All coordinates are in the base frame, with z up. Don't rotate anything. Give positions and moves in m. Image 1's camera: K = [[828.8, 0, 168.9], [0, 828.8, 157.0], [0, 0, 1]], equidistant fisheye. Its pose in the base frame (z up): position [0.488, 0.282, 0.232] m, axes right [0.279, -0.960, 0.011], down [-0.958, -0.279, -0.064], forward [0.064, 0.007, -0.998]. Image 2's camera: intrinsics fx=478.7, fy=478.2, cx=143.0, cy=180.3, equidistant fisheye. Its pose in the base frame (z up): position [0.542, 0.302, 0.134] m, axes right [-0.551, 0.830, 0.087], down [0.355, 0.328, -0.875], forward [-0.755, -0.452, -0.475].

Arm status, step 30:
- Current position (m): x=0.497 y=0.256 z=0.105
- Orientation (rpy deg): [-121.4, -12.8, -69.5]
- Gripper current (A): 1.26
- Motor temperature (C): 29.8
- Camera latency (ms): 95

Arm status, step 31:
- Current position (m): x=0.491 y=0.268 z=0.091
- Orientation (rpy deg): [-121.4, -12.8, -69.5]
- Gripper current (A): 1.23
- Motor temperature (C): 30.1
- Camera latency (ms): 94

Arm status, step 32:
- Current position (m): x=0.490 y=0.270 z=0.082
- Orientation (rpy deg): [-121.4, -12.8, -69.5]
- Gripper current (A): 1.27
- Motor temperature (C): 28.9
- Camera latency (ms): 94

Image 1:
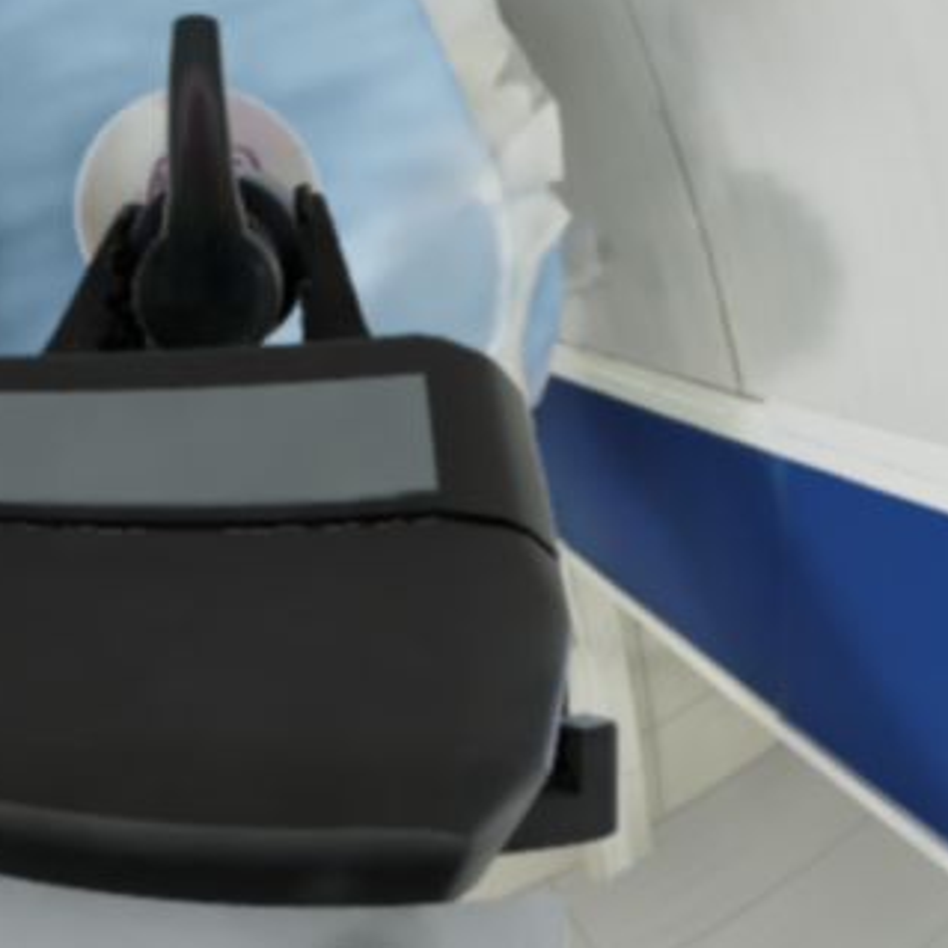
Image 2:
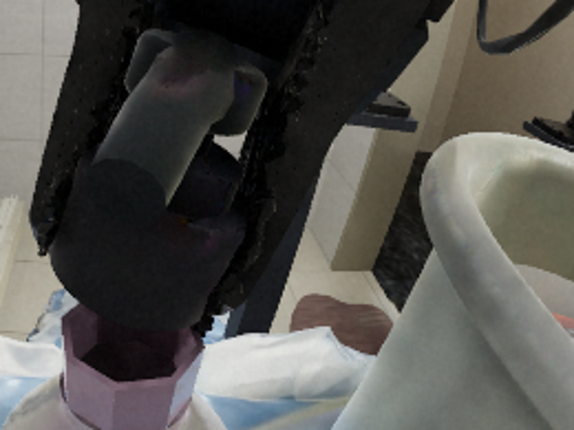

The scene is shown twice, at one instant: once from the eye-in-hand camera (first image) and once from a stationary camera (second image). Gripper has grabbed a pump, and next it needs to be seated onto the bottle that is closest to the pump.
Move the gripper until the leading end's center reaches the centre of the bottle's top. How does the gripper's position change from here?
x=0.008 y=0.006 z=-0.007
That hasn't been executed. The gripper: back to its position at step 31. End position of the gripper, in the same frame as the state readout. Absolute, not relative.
x=0.491 y=0.268 z=0.091
